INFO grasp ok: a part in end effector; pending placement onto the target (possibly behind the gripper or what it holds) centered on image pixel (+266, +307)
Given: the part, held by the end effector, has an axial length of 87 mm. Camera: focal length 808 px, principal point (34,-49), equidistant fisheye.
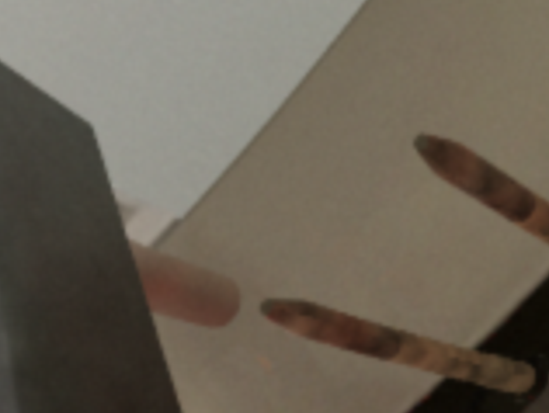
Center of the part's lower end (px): (216,301)
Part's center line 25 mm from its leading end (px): (153,281)
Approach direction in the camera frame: [0.81, 0.47, 0.36]
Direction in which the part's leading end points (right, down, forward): [0.66, 0.48, 0.58]
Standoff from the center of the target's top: 15.0 mm
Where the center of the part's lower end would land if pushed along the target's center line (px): (261,315)
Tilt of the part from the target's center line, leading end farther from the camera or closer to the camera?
Farther
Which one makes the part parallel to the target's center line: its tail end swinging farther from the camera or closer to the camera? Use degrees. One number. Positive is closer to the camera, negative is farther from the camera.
-15
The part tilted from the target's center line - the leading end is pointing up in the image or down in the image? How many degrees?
0°
